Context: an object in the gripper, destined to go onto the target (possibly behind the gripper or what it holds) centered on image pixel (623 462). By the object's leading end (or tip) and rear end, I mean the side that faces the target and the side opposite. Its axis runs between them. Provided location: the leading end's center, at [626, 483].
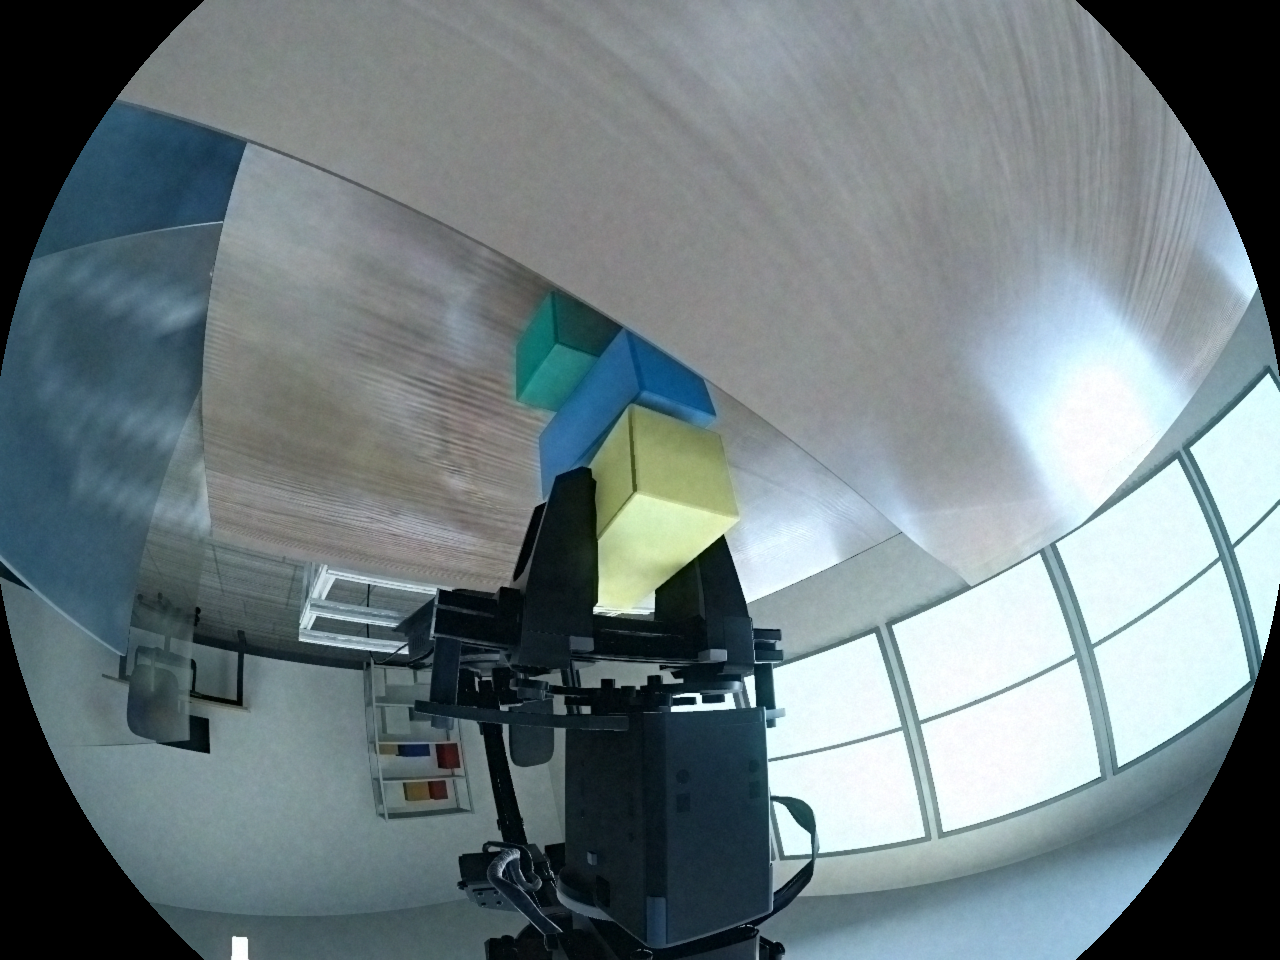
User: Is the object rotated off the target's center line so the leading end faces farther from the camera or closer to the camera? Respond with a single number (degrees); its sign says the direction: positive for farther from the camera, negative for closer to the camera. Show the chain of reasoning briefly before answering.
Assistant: If it were straight, the object would be seen about 60° from end-on
It's seen about 52° from end-on
Its rear end leans 60 - 52 = 8° closer to the camera, so its leading end points farther from the camera
Answer: +8
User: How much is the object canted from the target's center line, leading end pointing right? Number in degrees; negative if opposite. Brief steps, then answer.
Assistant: Leading end at [626, 483]
20 mm back along its center line: [629, 540]
If it were straight, that would be at [638, 543]
The difference has a component of 8.4 px left
At about 3.56 px/mm, that's 8.4 / 3.56 = 2.4 mm
Its rear end leans asin(2.4 / 20) = 7° that way, so its leading end points right
Answer: +7
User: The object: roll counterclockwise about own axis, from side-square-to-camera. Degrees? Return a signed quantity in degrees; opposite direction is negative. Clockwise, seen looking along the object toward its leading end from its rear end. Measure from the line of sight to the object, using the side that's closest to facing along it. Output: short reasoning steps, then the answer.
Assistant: Across its leading end, its midline runs from [583, 471] to [666, 494]
Square to the camera, that would run from [580, 485] to [672, 481]
So it's rolled about 28° clockwise
Answer: -28
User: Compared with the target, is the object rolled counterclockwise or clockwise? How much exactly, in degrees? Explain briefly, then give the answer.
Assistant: Across its leading end, its midline runs from [583, 471] to [666, 494]
Matched to the target, that would run from [585, 468] to [663, 497]
So it's rolled about 8° counterclockwise
Answer: 8° counterclockwise
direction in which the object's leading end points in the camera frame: [-0.06, -0.79, 0.62]
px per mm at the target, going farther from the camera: 1.7
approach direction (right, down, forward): [-0.19, -0.85, 0.50]
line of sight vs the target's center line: 58°
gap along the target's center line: 7.7 mm
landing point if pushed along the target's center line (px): [622, 462]
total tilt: 11°
